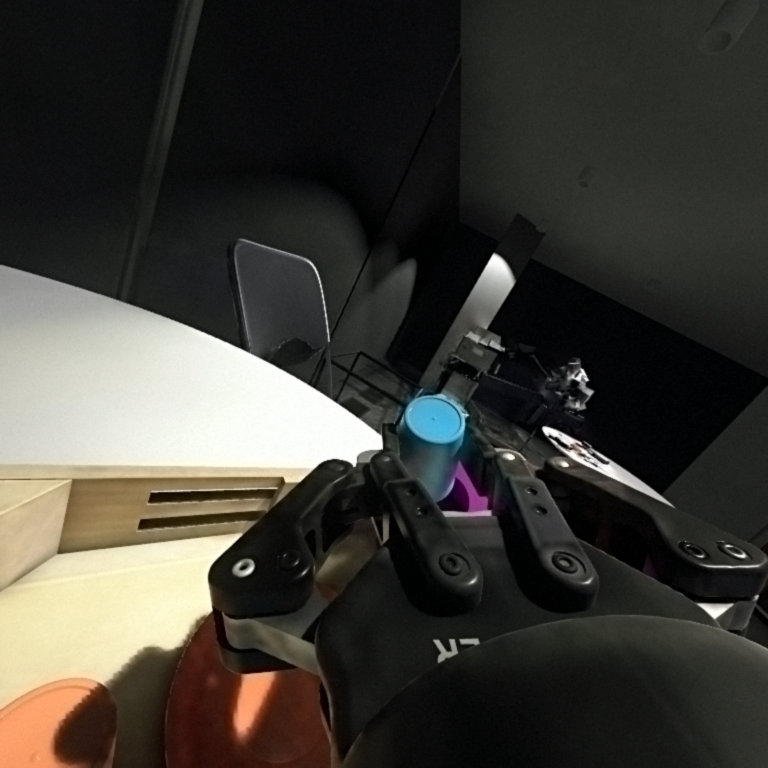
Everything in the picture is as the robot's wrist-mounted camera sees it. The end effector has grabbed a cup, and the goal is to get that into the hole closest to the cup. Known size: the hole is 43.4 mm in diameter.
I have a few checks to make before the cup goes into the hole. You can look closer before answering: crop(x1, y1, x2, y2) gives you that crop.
crop(340, 370, 540, 570)
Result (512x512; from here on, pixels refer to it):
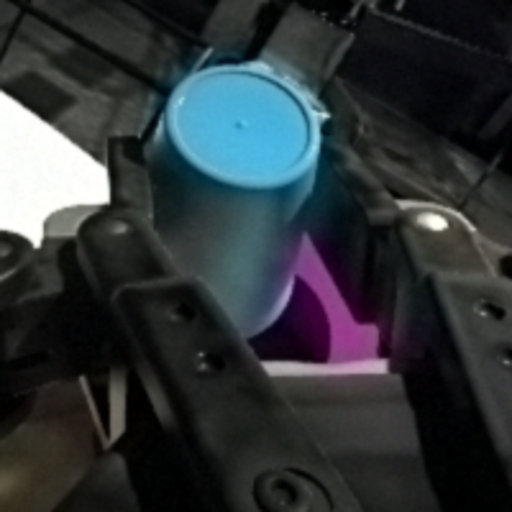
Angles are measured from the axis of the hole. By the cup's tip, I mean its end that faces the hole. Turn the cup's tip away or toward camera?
toward
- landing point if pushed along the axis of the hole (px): [211, 328]
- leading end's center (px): [206, 260]
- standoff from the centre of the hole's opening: 33.6 mm
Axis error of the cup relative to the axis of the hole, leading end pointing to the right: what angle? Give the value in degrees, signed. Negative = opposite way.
-9
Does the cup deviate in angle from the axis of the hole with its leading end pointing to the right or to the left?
left
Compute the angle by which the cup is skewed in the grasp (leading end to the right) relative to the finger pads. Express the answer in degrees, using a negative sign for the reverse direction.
-1
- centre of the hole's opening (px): [246, 328]
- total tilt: 10°
